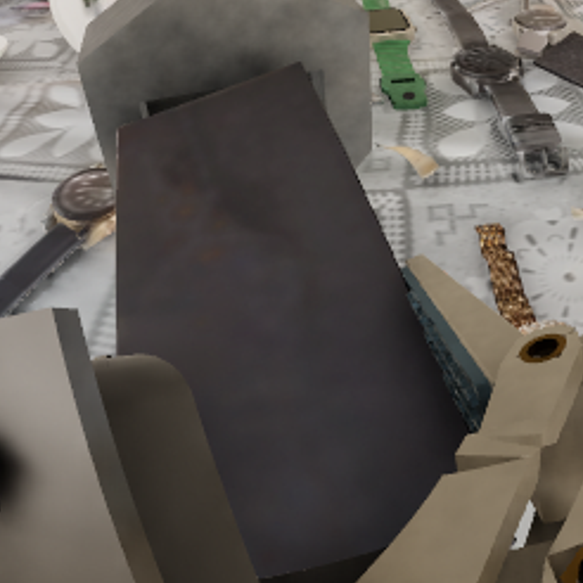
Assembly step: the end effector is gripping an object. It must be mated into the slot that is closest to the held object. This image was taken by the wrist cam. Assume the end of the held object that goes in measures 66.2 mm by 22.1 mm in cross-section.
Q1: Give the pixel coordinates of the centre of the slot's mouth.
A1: x=236, y=113

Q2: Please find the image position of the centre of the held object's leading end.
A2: x=218, y=118

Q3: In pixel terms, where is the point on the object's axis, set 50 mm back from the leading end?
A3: x=239, y=226

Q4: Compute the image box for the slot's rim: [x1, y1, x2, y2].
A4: [138, 69, 326, 155]

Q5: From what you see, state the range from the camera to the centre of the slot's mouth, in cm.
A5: 21.5 cm

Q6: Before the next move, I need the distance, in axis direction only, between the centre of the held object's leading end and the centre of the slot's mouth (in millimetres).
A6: 12.5 mm

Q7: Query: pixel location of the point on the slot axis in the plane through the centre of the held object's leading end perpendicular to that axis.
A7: x=241, y=132

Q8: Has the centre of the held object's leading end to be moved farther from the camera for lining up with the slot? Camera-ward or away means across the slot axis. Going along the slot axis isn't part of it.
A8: Yes

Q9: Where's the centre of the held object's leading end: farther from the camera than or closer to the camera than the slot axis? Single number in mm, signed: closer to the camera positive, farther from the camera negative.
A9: 7.7

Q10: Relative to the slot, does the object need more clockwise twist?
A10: Yes.

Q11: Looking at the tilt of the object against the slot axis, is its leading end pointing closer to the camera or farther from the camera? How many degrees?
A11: Closer, 5°

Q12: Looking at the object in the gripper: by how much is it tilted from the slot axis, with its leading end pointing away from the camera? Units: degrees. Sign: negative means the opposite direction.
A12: -5

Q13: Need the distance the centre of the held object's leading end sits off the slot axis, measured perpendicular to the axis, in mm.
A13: 10.1 mm
